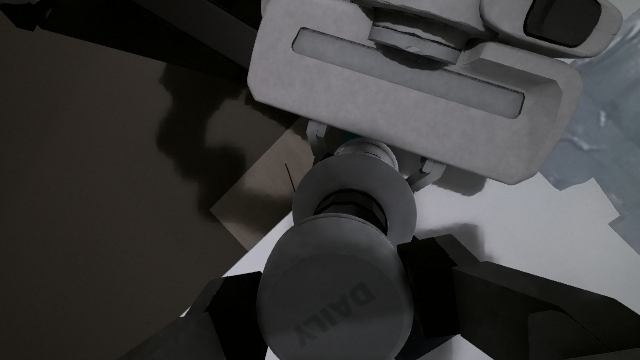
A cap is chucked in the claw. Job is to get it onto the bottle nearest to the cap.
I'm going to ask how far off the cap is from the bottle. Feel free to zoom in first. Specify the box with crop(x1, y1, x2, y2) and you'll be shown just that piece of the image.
crop(220, 110, 440, 330)
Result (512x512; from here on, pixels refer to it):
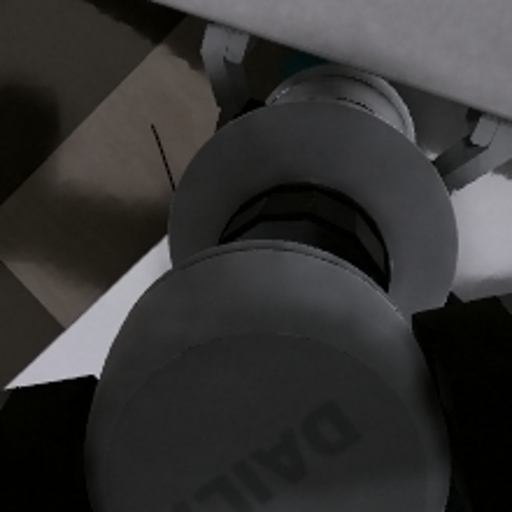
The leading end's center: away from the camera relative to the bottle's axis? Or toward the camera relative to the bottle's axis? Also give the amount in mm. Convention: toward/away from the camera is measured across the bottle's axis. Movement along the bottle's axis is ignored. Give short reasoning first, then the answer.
Leading end at [264, 387], bottle at [292, 302]
Gap along the axis ≈ 33.8 mm
Pushed straight on, it lands at [292, 285]
Its miss has a component of 16.1 px toward the camera
Scale that way ≈ 5.12 px/mm
Offset = 16.1 / 5.12 = 3.1 mm
So: Toward, 3.1 mm
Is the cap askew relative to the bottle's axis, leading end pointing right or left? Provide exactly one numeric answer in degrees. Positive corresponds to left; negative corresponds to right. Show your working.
Leading end at [264, 387]
10 mm back along its center line: [264, 432]
If it were straight, that would be at [251, 435]
The difference has a component of 12.2 px right
At about 8.83 px/mm, that's 12.2 / 8.83 = 1.4 mm
Its back end leans asin(1.4 / 10) = 8° that way, so its leading end points left
So: +8
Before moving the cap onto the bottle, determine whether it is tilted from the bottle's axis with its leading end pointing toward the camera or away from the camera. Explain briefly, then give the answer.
Leading end at [264, 387]
10 mm back along its center line: [264, 432]
If it were straight, that would be at [251, 435]
The difference has a component of 5.8 px toward the camera
At about 7.58 px/mm, that's 5.8 / 7.58 = 0.8 mm
Its back end leans asin(0.8 / 10) = 5° that way, so its leading end points away from the camera
So: Away
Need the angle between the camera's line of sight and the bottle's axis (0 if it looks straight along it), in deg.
25°
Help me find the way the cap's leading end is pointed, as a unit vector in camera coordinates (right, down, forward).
[0.04, -0.17, 0.98]
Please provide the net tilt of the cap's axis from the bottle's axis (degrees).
9°
